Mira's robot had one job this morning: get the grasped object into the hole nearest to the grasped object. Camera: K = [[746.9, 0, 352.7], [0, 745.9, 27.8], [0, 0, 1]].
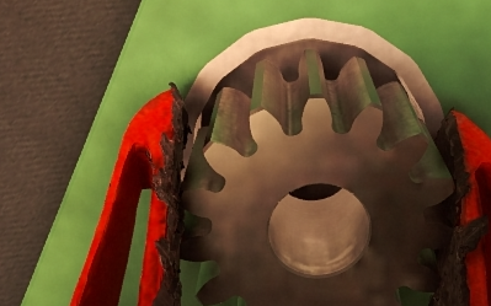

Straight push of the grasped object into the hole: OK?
Not yet. Swing the grasped object's rear end 5.0° toward the viewer, pivoting on its leading end. Then slide it straight in.
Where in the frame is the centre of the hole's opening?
[312, 155]
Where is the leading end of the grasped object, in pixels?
[312, 161]
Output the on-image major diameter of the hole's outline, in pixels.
237
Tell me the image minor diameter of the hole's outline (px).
225
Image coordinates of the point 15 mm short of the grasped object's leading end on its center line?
[316, 199]
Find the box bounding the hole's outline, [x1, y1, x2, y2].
[193, 39, 428, 266]
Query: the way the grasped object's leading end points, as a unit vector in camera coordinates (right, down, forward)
[-0.09, -0.23, 0.97]
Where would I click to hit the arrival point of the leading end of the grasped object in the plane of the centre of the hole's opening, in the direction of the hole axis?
[311, 157]
